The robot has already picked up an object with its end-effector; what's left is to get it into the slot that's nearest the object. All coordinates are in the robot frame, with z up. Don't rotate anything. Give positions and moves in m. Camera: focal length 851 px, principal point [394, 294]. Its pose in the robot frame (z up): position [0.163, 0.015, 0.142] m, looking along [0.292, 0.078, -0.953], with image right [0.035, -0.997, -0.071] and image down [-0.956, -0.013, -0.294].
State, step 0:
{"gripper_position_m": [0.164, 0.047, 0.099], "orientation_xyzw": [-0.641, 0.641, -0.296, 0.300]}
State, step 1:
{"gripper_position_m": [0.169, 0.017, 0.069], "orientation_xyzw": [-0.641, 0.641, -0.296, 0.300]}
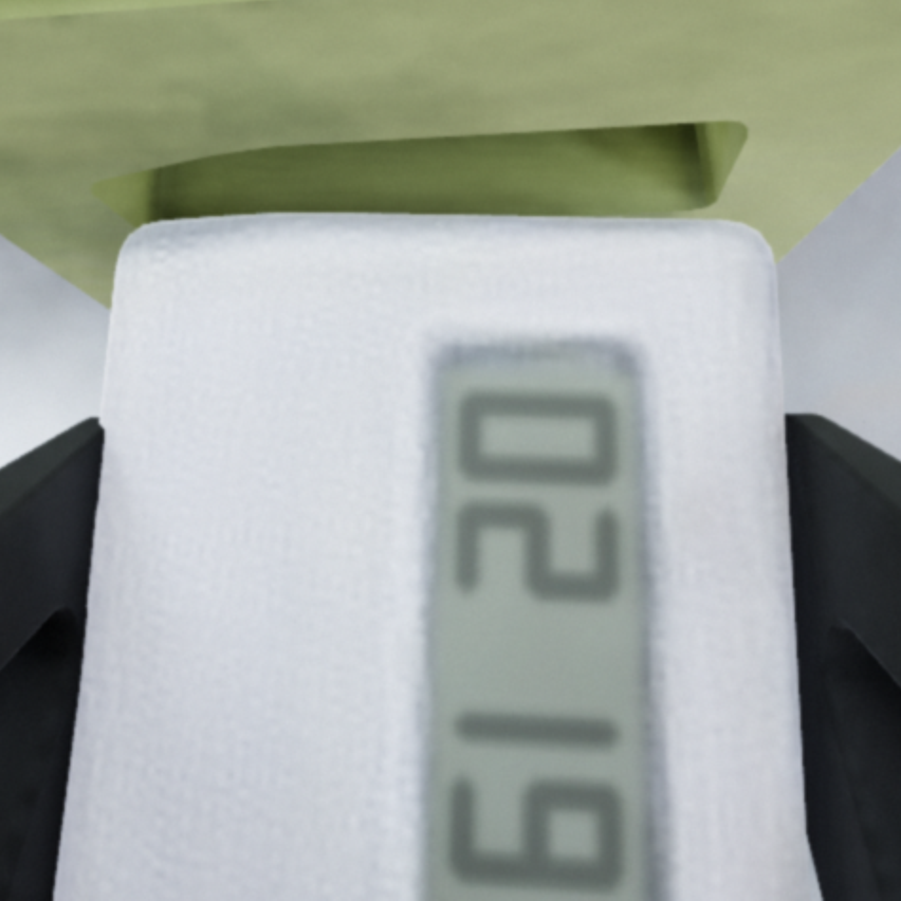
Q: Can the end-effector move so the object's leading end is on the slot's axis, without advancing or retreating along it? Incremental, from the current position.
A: [0.000, 0.002, 0.001]
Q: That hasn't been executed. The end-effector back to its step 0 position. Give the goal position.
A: [0.164, 0.047, 0.099]
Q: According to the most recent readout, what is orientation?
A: [-0.641, 0.641, -0.296, 0.300]
